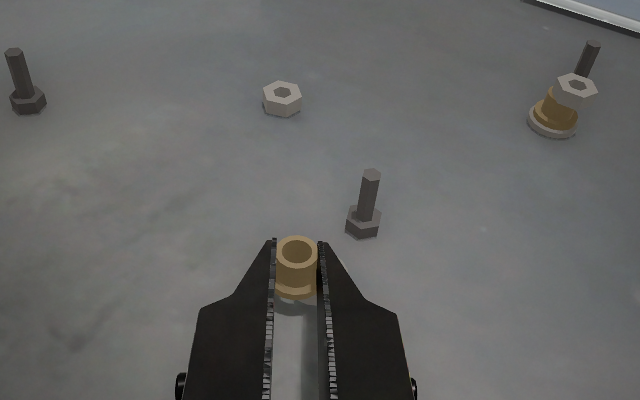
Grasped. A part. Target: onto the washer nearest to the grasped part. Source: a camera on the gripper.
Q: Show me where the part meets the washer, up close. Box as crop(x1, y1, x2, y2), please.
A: crop(190, 220, 370, 400)
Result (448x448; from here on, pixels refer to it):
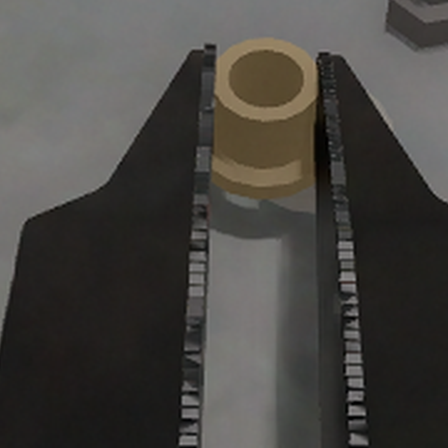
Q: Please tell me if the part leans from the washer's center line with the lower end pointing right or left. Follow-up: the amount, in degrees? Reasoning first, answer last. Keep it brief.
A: Lower end at [262, 140]
10 mm back along its center line: [266, 71]
If it were straight, that would be at [268, 72]
The difference has a component of 2.0 px left
At about 11.03 px/mm, that's 2.0 / 11.03 = 0.2 mm
Its rear end leans asin(0.2 / 10) = 1° that way, so its lower end points right
=> 1 degree right
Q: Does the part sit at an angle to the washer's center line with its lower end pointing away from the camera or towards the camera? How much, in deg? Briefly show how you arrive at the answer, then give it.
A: If it were straight, the part would be seen about 37° from end-on
It's seen about 38° from end-on
Its rear end leans 38 - 37 = 1° away from the camera, so its lower end points towards the camera
=> 1 degree towards
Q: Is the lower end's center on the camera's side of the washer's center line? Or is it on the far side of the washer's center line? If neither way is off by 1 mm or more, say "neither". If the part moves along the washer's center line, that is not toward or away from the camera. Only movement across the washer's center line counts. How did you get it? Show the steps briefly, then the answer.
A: Lower end at [262, 140], washer at [314, 134]
Gap along the axis ≈ 3.5 mm
Pushed straight on, it lands at [261, 162]
Its miss has a component of 32.7 px towards the camera
Scale that way ≈ 8.22 px/mm
Offset = 32.7 / 8.22 = 4.0 mm
=> camera's side
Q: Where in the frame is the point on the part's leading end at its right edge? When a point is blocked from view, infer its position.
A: [336, 146]
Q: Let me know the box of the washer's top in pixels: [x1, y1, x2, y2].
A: [233, 72, 394, 200]
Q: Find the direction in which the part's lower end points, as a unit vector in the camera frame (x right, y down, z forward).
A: [-0.06, 0.71, 0.70]
